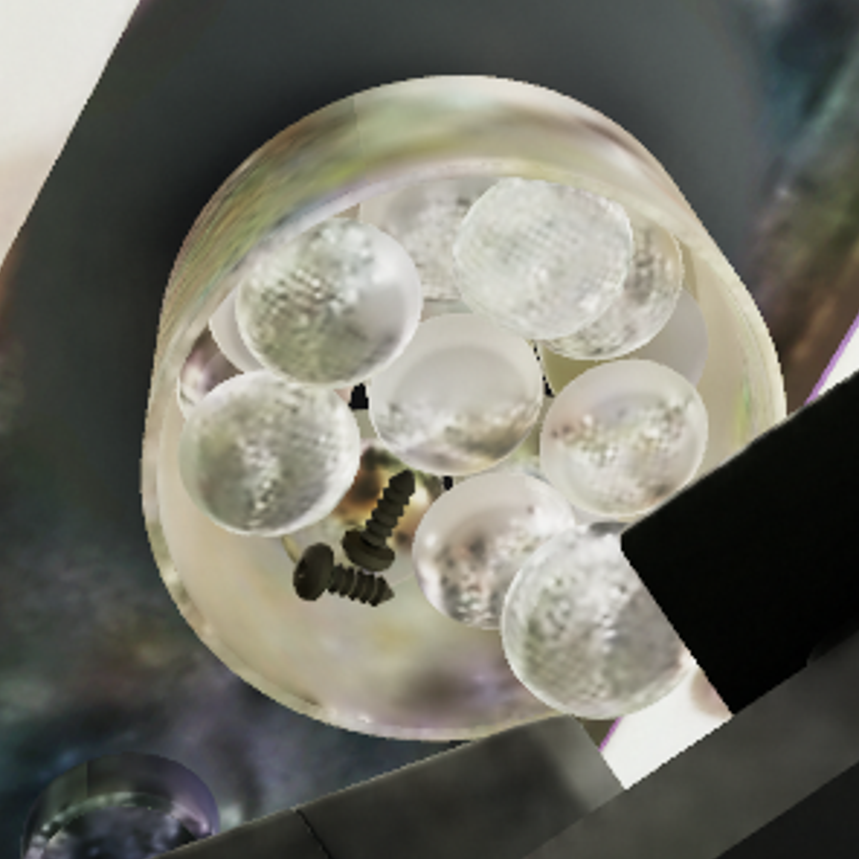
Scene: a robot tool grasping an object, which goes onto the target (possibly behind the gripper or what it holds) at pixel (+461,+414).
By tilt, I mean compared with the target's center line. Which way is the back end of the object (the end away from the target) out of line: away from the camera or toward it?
Toward it
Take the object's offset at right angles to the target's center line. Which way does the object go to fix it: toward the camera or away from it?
Toward the camera, 1.6 mm.
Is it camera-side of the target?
No.
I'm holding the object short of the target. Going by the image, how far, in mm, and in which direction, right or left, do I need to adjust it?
6.9 mm, left
